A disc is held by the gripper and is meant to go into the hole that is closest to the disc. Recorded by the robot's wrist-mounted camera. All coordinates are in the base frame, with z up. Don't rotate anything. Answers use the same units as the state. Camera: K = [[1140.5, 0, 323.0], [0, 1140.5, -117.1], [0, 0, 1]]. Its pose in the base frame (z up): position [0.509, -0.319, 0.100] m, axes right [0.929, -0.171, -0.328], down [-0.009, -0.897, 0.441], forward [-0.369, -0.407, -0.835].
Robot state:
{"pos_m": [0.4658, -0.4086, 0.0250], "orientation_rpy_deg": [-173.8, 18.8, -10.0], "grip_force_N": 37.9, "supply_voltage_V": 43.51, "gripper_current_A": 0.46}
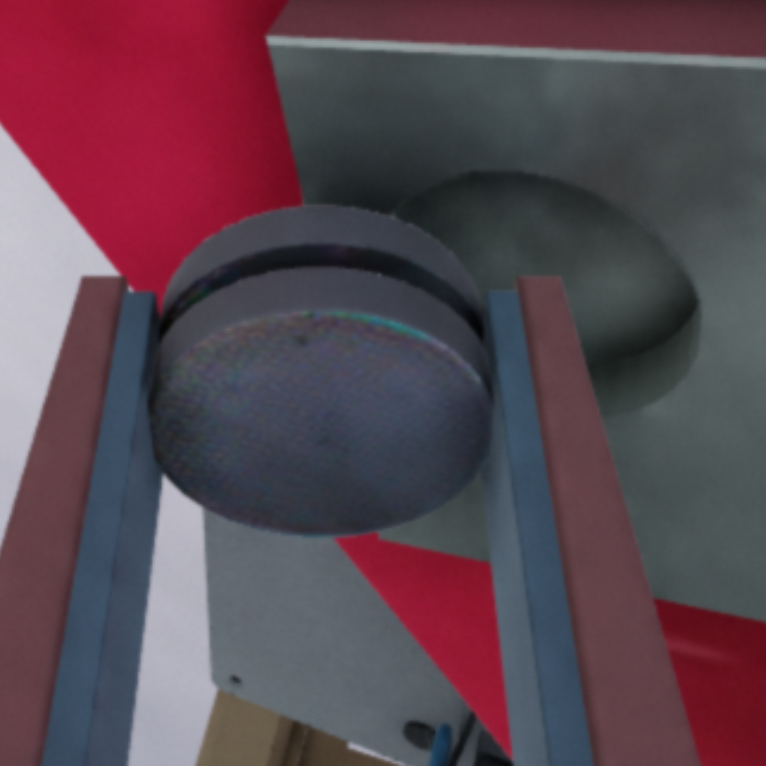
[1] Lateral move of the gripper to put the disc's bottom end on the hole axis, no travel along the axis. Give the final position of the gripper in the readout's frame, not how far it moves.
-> [0.4854, -0.4119, 0.0250]

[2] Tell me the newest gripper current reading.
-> 0.46 A
